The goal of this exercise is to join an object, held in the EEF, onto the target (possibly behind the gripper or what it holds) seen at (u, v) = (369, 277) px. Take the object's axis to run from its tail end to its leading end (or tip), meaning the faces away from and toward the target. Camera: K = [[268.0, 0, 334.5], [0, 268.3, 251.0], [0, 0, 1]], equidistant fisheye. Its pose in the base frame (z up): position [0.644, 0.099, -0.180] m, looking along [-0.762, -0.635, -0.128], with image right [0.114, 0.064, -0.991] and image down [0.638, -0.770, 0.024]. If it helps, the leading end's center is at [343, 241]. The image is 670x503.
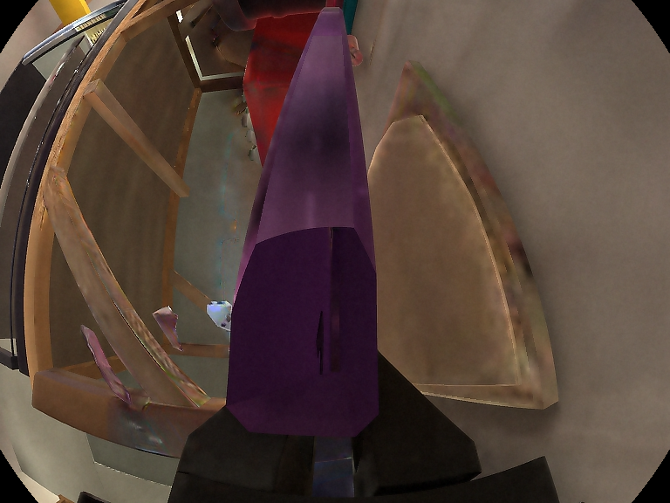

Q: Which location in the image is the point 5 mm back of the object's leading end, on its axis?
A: [333, 241]
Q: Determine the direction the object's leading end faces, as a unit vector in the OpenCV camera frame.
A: [1.00, 0.00, -0.01]
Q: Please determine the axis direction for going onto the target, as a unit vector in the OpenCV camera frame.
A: [0.99, -0.02, 0.13]
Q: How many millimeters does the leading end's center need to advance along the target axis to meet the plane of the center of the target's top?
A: 19 mm
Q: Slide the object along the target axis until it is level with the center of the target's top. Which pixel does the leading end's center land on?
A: [377, 240]
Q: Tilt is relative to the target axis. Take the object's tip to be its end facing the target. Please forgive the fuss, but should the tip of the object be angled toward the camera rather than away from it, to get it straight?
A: No
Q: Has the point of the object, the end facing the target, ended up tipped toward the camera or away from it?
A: Toward the camera
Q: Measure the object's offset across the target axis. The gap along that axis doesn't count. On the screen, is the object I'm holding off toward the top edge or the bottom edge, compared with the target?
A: top
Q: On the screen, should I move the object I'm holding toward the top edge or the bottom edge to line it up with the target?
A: bottom
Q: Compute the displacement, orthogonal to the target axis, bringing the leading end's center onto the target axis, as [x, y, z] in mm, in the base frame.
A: [-2.0, -30.6, 0.0]
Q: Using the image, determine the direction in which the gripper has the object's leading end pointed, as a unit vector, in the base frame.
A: [0.12, 0.07, -0.99]
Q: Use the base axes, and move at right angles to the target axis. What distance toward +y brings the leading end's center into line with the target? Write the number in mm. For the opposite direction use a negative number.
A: -31
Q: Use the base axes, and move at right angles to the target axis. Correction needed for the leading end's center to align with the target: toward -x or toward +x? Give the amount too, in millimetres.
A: -x, 2 mm
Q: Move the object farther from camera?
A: Yes
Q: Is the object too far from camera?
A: No
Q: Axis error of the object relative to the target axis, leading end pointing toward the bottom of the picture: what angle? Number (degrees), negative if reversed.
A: 2
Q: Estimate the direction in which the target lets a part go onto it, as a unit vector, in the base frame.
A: [0.00, 0.00, -1.00]
